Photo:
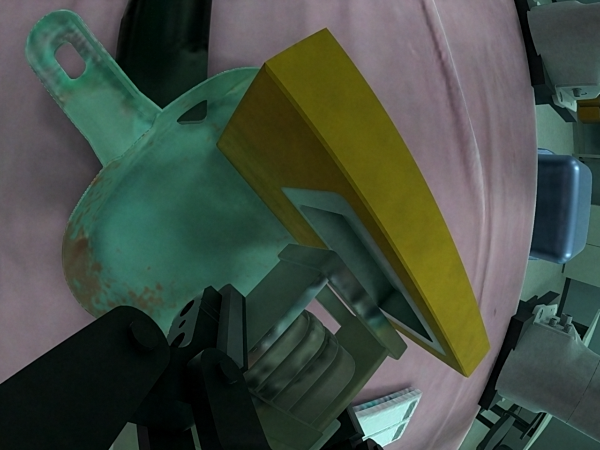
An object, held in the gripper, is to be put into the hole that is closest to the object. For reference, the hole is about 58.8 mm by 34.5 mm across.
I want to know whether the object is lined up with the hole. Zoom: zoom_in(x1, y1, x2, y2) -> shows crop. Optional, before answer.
zoom_in(220, 140, 500, 420)
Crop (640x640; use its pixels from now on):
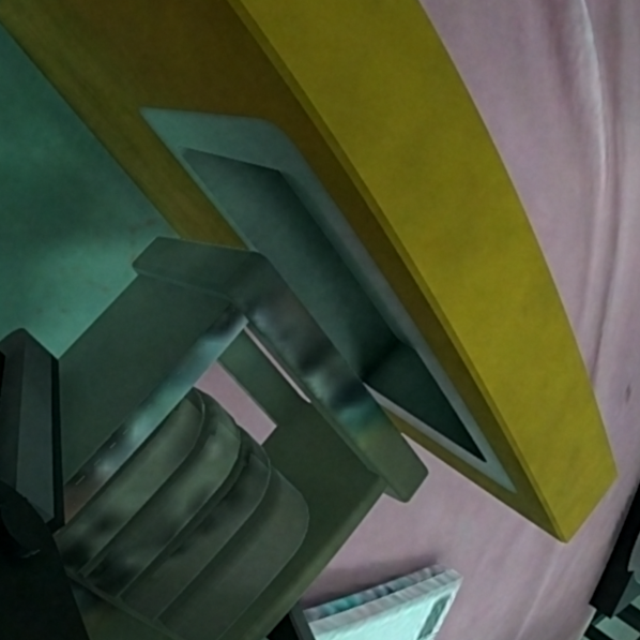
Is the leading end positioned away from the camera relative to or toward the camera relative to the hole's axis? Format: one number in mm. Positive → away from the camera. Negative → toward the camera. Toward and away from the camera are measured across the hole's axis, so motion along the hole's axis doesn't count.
+14.6
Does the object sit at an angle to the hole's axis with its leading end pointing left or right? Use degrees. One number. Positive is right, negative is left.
-6
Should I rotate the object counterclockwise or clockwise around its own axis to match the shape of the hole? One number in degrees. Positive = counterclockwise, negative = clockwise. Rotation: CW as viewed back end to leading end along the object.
-1
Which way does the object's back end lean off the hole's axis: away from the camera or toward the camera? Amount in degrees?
Toward, 9 degrees
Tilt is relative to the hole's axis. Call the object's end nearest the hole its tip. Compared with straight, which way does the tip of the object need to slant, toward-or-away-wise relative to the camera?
Toward the camera
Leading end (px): (300, 360)
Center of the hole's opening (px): (340, 312)
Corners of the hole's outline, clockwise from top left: (172, 144), (295, 174), (490, 466), (360, 381)
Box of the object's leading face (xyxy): [154, 232, 433, 474]
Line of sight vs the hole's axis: 78 degrees
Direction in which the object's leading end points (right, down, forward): [0.65, -0.68, 0.34]
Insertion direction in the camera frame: [0.72, -0.67, 0.17]
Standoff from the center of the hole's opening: 7.1 mm
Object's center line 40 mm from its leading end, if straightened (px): (121, 528)
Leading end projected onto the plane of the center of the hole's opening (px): (330, 328)
